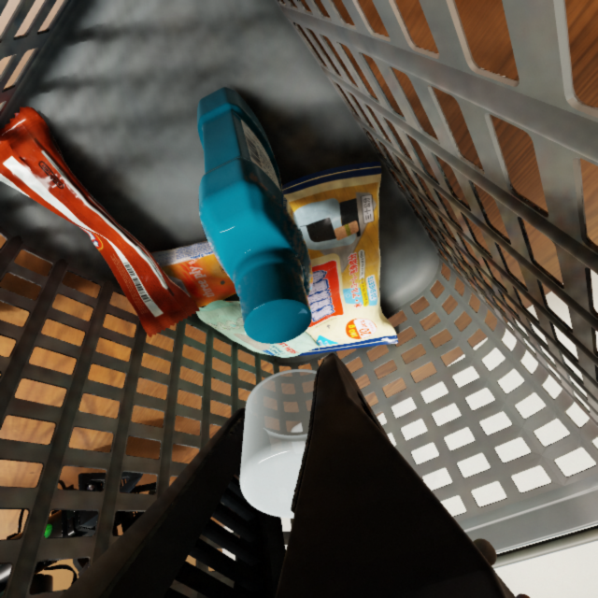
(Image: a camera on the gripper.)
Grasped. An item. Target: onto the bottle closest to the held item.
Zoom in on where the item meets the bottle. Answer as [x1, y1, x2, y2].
[170, 240, 410, 480]
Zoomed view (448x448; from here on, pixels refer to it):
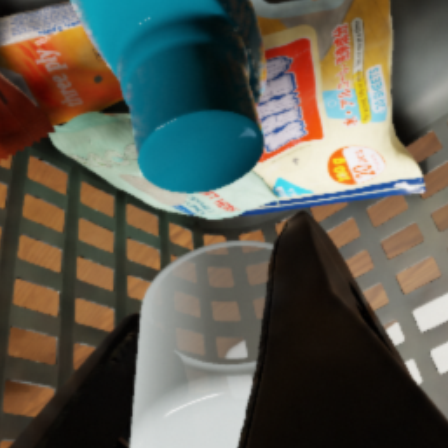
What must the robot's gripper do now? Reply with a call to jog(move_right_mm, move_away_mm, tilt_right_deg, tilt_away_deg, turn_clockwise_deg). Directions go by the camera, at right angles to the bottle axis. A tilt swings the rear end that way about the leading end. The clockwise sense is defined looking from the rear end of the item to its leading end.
jog(-0.1, -5.8, 5, 17, 0)
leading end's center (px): (236, 309)
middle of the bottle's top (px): (203, 158)
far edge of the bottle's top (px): (210, 194)
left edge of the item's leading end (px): (143, 324)
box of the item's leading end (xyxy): [141, 237, 328, 370]
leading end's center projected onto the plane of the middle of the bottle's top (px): (207, 175)
